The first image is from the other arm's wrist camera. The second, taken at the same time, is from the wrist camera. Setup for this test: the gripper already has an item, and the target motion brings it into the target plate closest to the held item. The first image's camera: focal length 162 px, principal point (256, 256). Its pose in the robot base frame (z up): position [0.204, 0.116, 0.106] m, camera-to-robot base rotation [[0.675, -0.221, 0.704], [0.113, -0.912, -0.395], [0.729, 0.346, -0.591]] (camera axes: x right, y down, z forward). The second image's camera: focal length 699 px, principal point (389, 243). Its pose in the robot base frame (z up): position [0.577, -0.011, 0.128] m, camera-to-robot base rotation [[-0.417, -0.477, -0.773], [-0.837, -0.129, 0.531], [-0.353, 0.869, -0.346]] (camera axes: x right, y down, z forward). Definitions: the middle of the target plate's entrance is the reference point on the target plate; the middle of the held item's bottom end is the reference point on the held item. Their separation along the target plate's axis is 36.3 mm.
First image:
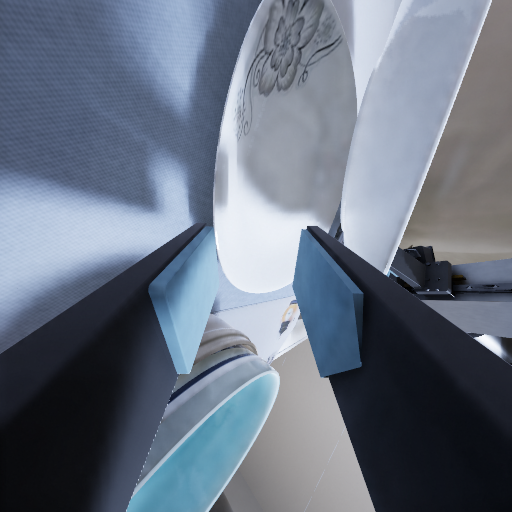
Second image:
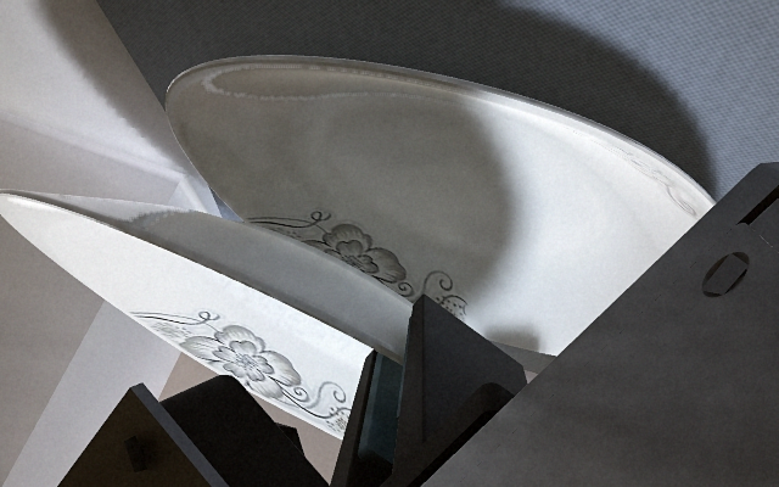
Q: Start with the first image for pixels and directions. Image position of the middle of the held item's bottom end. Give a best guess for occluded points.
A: (363, 162)
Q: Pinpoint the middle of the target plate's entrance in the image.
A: (308, 193)
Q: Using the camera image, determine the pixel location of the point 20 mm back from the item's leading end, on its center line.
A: (395, 160)
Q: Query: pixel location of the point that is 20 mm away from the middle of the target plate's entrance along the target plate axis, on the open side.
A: (329, 196)
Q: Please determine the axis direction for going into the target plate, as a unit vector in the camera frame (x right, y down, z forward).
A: [-0.73, -0.35, 0.59]
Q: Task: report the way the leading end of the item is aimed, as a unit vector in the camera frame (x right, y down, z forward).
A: [-0.78, -0.26, 0.57]
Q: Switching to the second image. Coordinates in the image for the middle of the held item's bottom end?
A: (333, 308)
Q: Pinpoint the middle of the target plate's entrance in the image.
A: (440, 247)
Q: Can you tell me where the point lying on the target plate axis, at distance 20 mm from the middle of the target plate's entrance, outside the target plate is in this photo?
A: (422, 294)
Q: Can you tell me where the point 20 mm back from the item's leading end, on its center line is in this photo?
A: (306, 355)
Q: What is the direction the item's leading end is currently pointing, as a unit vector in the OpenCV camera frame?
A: [0.45, -0.82, 0.36]
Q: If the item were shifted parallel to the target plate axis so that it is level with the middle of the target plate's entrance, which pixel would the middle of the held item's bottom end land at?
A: (368, 225)
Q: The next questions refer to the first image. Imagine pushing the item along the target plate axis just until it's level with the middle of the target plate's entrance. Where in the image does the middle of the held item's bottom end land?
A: (320, 162)
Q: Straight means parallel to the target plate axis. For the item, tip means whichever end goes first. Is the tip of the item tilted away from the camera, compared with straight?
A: No
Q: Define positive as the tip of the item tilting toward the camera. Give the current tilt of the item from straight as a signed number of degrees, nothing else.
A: 4.4
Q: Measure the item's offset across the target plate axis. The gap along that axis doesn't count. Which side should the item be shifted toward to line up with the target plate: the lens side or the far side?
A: the lens side
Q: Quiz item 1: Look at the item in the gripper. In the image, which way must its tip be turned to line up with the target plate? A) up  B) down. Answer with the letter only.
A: A
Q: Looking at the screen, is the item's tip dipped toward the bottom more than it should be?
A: Yes
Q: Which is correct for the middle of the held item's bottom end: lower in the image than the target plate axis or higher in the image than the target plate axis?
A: higher
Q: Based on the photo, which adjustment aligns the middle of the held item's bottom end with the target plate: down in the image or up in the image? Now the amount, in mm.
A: 26.8 mm down
